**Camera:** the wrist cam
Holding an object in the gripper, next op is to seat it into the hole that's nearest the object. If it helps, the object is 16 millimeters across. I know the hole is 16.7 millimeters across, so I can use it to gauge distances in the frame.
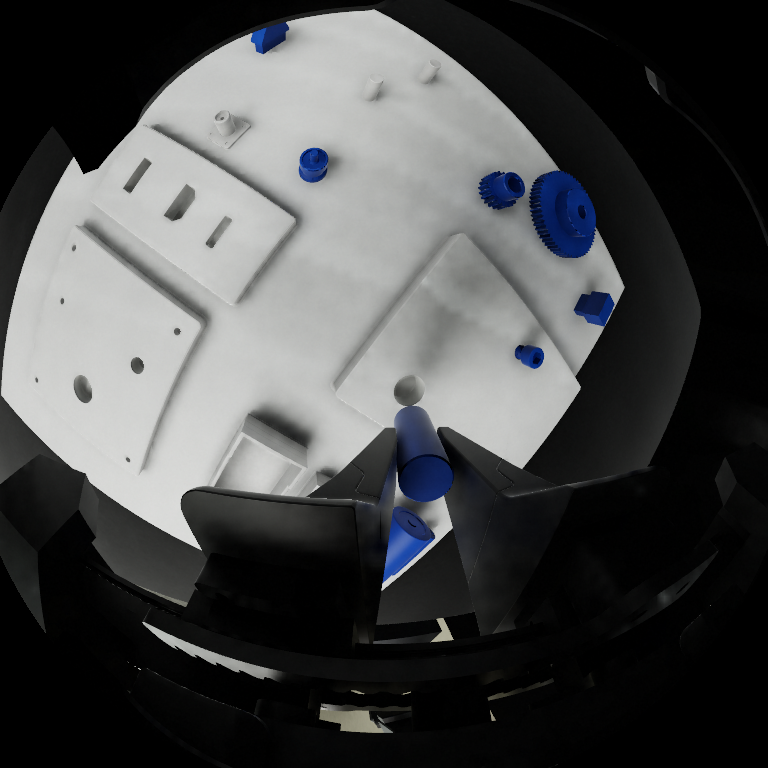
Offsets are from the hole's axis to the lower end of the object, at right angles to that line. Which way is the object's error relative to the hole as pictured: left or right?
Left

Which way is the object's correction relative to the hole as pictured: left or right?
Right

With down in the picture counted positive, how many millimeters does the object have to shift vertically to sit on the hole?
-5 mm

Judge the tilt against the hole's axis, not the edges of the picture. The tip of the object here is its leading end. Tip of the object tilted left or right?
Right

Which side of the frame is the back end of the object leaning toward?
Left

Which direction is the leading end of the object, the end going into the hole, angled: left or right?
right

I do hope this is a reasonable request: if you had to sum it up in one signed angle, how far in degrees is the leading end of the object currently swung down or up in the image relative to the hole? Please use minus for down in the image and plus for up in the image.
-7°
